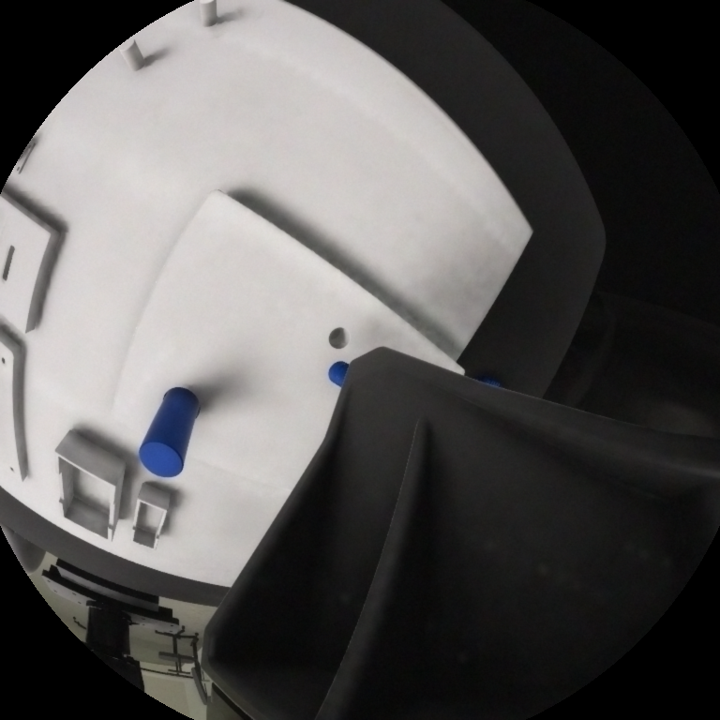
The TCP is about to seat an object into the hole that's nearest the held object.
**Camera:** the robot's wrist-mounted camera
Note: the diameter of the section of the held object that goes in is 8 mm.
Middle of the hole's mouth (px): (339, 338)
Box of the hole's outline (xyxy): [329, 327, 350, 348]
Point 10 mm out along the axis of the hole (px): (347, 345)
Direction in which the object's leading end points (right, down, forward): [-0.55, -0.24, 0.80]
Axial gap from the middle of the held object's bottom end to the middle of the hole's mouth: 20 mm
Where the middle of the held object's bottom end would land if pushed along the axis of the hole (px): (324, 352)
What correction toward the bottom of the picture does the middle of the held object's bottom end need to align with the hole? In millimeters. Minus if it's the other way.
-5
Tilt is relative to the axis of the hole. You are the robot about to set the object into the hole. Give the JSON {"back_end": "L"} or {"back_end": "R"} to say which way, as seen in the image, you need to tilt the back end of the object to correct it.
{"back_end": "L"}
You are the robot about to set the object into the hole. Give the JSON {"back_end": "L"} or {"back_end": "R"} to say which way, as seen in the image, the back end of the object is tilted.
{"back_end": "R"}
